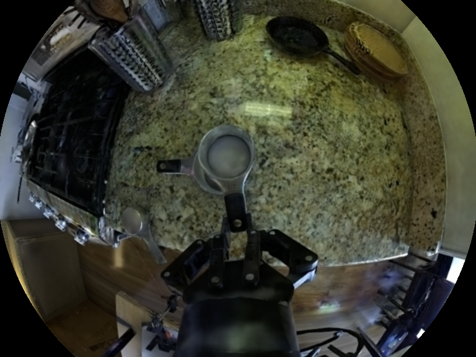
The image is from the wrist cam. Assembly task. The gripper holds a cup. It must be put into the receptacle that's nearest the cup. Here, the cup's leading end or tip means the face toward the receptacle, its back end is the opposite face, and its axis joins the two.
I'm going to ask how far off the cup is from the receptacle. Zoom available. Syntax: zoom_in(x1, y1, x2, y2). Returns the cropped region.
zoom_in(180, 90, 310, 220)
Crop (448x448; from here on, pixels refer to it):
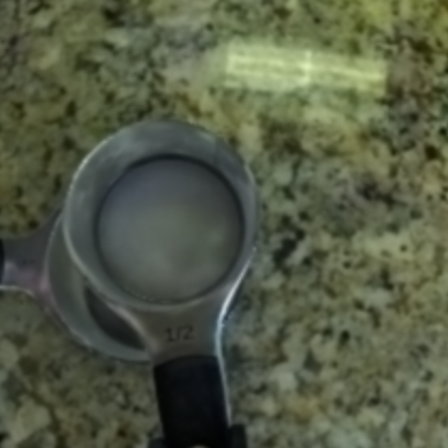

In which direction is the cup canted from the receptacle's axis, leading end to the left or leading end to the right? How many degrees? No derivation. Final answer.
Left, 2°

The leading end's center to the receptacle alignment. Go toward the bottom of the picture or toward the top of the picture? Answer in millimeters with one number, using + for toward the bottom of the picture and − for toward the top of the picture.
12.7

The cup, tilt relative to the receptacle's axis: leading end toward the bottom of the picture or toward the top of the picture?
Up

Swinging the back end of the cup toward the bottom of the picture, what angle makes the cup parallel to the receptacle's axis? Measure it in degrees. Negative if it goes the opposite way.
-3
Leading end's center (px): (168, 228)
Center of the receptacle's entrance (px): (141, 260)
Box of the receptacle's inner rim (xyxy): [47, 164, 242, 361]
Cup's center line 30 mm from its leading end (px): (161, 215)
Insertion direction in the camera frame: [0.06, 0.08, 0.99]
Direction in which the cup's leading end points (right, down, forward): [0.04, 0.02, 1.00]
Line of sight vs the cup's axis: 10°

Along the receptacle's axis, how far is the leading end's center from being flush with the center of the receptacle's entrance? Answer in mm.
Hard to tell when looking along the axis: about 0 to 12 mm. A side view would settle it.
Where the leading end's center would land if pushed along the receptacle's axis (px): (169, 230)
